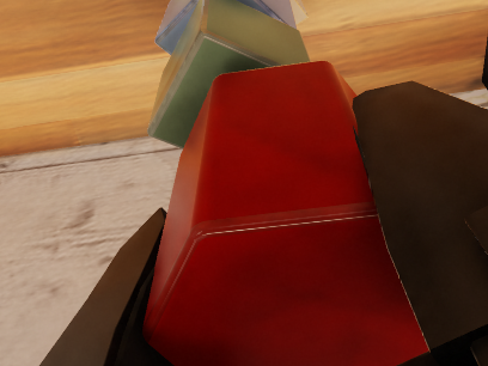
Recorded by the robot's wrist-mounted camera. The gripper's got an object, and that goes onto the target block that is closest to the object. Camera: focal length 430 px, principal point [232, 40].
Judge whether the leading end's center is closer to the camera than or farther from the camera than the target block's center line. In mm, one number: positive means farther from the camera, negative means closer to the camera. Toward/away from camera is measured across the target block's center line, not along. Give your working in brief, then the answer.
Leading end at [281, 145], target block at [231, 111]
Gap along the axis ≈ 6.6 mm
Pushed straight on, it lands at [277, 126]
Its miss has a component of 20.0 px farther from the camera
Scale that way ≈ 3.75 px/mm
Offset = 20.0 / 3.75 = 5.3 mm
Answer: 5.3
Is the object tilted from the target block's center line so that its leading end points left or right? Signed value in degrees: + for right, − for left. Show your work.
Leading end at [281, 145]
30 mm back along its center line: [302, 266]
If it were straight, that would be at [307, 274]
The difference has a component of 4.3 px left
At about 6.86 px/mm, that's 4.3 / 6.86 = 0.6 mm
Its back end leans asin(0.6 / 30) = 1° that way, so its leading end points right
Answer: 1
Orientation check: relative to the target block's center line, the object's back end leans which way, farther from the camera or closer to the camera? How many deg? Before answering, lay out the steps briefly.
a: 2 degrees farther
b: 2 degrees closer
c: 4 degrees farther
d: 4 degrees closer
If it were straight, the object would be seen about 39° from end-on
It's seen about 35° from end-on
Its back end leans 39 - 35 = 4° closer to the camera, so its leading end points farther from the camera
Answer: d
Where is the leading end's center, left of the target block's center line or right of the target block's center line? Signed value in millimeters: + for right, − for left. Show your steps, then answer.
Leading end at [281, 145], target block at [231, 111]
Gap along the axis ≈ 6.6 mm
Pushed straight on, it lands at [277, 126]
Its miss has a component of 44.2 px right
Scale that way ≈ 4.5 px/mm
Offset = 44.2 / 4.5 = 9.8 mm
Answer: 9.8
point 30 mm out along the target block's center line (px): [235, 219]
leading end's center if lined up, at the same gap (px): [232, 129]
